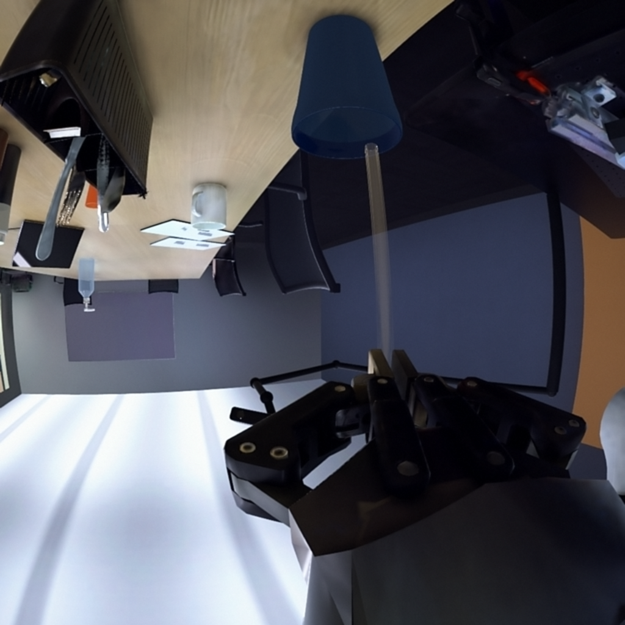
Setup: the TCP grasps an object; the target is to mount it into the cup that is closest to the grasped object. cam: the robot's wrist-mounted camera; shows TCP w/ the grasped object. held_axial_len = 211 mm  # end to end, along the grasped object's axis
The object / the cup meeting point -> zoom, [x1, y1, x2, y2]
[250, 30, 500, 280]
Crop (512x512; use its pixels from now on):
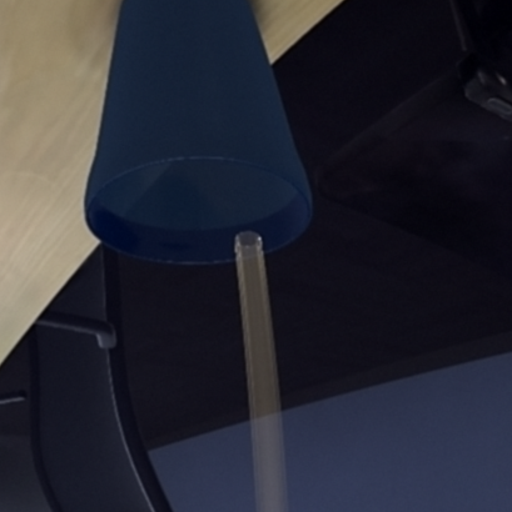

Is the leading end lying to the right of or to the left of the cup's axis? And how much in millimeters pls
right, 18 mm

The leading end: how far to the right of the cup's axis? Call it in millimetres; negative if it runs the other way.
18

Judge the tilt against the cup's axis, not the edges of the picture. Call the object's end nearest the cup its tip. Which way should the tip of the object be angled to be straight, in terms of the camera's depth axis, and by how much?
Toward the camera, 16.7°

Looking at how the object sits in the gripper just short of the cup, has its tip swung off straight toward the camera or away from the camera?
Its tip has swung 16.7° away from the camera.

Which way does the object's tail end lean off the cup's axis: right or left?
right

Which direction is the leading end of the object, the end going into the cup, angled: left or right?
left

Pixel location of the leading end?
(247, 239)

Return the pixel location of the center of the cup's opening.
(198, 218)

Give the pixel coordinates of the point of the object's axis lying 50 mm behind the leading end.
(259, 348)

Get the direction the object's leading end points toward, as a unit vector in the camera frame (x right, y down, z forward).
[0.02, -0.97, 0.23]

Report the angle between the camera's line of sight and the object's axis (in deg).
46.2 deg

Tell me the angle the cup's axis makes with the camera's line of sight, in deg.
60.7 deg

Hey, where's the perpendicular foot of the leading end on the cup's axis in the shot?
(199, 243)
